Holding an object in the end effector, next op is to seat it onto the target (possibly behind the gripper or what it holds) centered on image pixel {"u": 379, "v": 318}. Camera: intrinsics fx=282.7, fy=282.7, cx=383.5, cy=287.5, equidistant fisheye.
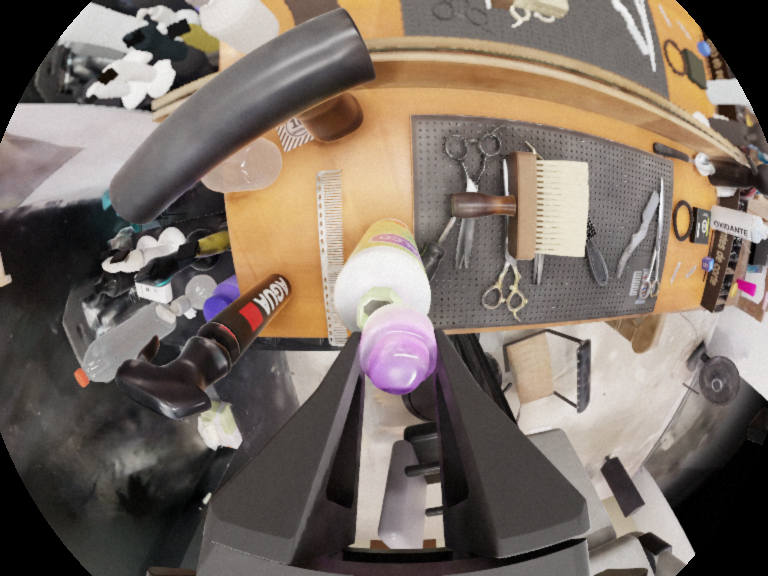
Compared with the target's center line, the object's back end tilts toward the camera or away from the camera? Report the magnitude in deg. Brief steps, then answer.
If it were straight, the object would be seen about 29° from end-on
It's seen about 29° from end-on
Its back end leans 29 - 29 = 0°
So: 0°

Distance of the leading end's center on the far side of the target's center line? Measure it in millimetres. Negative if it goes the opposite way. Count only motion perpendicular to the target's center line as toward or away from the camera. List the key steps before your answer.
Leading end at (398, 334), target at (379, 318)
Gap along the axis ≈ 20.3 mm
Pushed straight on, it lands at (398, 312)
Its miss has a component of 7.1 px toward the camera
Scale that way ≈ 1.97 px/mm
Offset = 7.1 / 1.97 = 3.6 mm
So: -3.6

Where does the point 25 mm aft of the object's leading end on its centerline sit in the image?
(397, 372)

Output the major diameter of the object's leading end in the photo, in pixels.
70 px

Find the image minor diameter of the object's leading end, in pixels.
61 px

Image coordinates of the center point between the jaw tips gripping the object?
(397, 340)

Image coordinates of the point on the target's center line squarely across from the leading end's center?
(376, 341)
